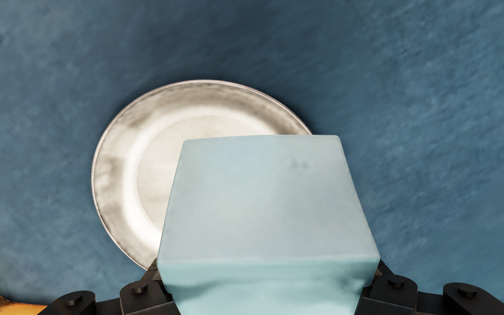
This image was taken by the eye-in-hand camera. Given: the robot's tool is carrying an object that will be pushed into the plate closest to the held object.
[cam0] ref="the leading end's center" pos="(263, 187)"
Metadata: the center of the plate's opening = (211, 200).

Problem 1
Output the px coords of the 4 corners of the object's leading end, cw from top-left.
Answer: (183, 136), (341, 130), (325, 228), (202, 232)

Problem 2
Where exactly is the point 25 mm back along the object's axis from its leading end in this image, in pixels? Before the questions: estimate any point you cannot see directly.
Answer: (265, 225)

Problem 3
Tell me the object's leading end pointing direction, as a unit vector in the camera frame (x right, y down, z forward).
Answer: [-0.02, -0.63, 0.78]

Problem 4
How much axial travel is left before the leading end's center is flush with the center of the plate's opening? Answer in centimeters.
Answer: 1.17 cm

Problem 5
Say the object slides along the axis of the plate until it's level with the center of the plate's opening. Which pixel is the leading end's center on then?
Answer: (263, 177)

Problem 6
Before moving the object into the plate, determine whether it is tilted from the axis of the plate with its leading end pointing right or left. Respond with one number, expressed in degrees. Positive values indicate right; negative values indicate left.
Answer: -4

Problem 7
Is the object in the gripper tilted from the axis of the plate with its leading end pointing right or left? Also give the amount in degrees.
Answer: 4° left

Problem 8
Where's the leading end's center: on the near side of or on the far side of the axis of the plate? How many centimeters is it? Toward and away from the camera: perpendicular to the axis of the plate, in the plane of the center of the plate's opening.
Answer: 1.90 cm to the near side

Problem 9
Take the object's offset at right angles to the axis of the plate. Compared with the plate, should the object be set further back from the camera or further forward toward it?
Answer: Further back

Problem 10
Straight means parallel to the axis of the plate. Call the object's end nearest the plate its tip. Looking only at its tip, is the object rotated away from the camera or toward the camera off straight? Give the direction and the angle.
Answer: Toward the camera, 15°
